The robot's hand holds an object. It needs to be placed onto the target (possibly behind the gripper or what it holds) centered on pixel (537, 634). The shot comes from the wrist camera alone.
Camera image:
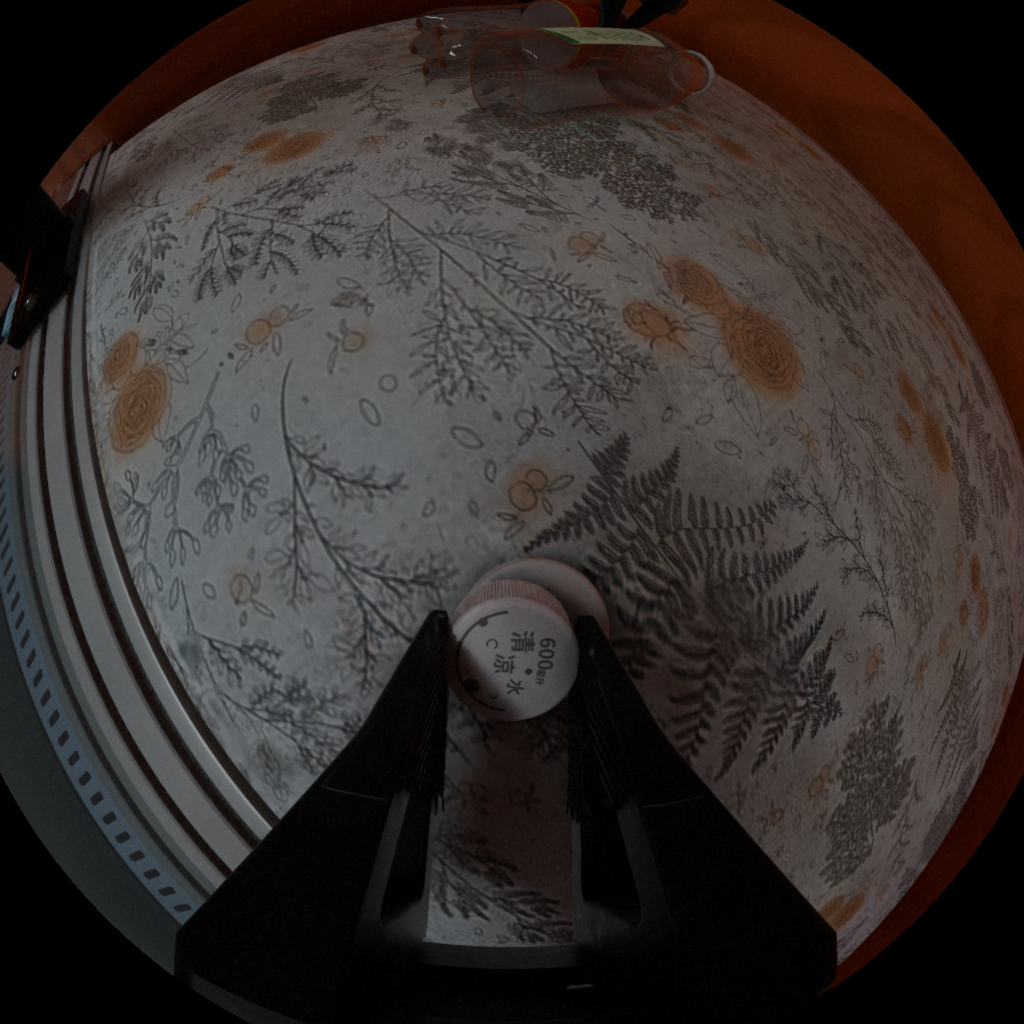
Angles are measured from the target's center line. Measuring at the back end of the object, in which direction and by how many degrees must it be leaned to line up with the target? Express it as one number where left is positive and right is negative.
-4°
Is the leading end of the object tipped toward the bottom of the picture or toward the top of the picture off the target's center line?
Up
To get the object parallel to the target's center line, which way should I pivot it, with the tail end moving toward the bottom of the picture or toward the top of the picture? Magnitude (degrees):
11° up
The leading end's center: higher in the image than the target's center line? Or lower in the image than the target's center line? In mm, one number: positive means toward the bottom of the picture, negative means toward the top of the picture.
0.4
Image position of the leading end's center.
[510, 638]
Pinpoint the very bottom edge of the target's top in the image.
[537, 706]
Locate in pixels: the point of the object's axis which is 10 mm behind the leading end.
[511, 654]
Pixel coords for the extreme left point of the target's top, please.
[459, 634]
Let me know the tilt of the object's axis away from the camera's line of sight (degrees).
20
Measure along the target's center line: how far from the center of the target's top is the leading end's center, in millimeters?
Hard to tell when looking along the axis: probably 0 to 7 mm. A look from the side would settle it.
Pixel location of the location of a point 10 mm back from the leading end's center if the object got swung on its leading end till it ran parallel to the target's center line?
[514, 646]
